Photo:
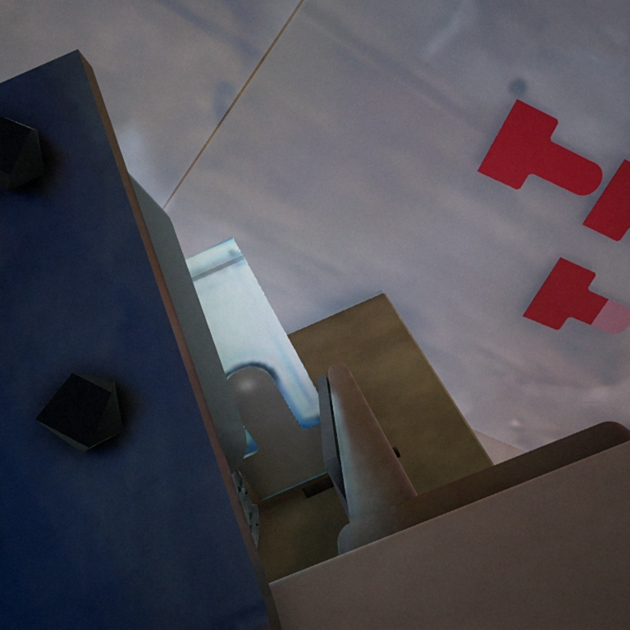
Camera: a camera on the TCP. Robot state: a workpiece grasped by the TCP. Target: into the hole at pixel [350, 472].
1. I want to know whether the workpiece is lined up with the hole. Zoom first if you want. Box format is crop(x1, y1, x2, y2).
crop(130, 240, 470, 580)
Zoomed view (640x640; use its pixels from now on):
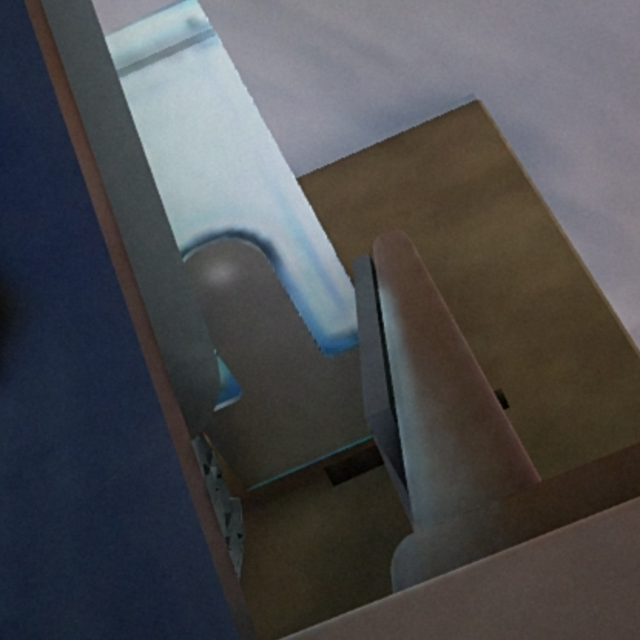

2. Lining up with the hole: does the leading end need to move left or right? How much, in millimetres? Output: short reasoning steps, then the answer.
Leading end at [333, 449], hole at [415, 438]
Gap along the axis ≈ 3.0 mm
Pushed straight in, it lands at [343, 467]
Its miss has a component of 76.8 px left
Scale that way ≈ 8.55 px/mm
Offset = 76.8 / 8.55 = 9.0 mm
=> 9.0 mm right

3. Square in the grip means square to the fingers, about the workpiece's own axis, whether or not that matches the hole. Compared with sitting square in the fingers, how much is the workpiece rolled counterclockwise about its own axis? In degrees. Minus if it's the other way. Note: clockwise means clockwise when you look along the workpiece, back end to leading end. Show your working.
Across its leading end, its midline runs from [248, 486] to [420, 411]
Square in the fingers, that would run from [247, 484] to [420, 412]
So it's rolled about 1° counterclockwise
=> 1

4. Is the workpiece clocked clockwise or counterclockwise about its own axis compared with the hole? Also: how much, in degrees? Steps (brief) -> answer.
Across its leading end, its midline runs from [248, 486] to [420, 411]
Matched to the hole, that would run from [248, 487] to [419, 410]
So it's rolled about 1° clockwise
=> 1 degree clockwise

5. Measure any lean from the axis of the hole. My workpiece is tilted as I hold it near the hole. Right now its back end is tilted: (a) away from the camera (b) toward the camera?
b

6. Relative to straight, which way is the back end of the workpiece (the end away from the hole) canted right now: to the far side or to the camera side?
Camera side
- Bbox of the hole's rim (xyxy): [323, 388, 510, 489]
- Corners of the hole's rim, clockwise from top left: [323, 468], [501, 388], [510, 407], [328, 489]
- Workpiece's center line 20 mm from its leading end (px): [270, 349]
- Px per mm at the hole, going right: 8.5
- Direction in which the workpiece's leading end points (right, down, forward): [0.33, 0.68, 0.65]
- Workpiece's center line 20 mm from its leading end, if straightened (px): [264, 322]
